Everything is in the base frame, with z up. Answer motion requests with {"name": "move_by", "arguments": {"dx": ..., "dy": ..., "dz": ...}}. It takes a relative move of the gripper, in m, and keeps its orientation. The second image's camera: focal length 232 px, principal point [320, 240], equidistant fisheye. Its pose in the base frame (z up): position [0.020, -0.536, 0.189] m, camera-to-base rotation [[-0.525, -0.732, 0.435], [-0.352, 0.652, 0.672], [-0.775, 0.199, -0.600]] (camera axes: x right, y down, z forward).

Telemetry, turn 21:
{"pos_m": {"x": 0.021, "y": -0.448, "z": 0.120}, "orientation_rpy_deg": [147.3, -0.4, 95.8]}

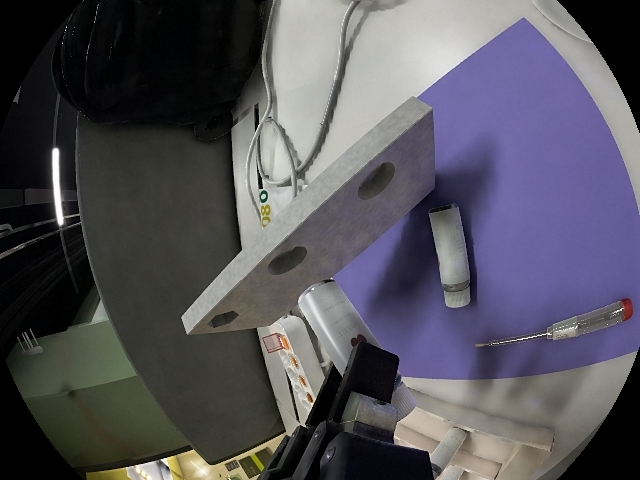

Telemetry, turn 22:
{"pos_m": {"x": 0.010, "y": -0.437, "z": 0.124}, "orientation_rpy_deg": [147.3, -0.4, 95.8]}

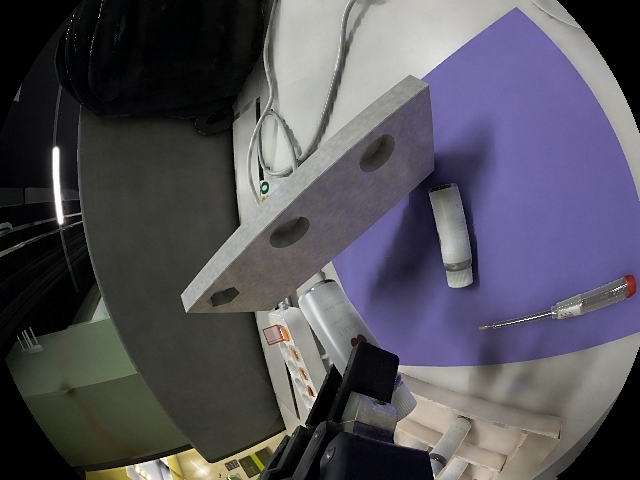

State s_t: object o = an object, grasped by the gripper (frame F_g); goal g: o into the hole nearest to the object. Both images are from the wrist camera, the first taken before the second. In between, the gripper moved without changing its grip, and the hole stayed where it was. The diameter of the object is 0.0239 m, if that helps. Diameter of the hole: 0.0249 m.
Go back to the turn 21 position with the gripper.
{"name": "move_by", "arguments": {"dx": 0.011, "dy": -0.011, "dz": -0.004}}
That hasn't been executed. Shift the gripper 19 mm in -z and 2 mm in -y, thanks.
{"name": "move_by", "arguments": {"dx": 0.000, "dy": -0.002, "dz": -0.019}}
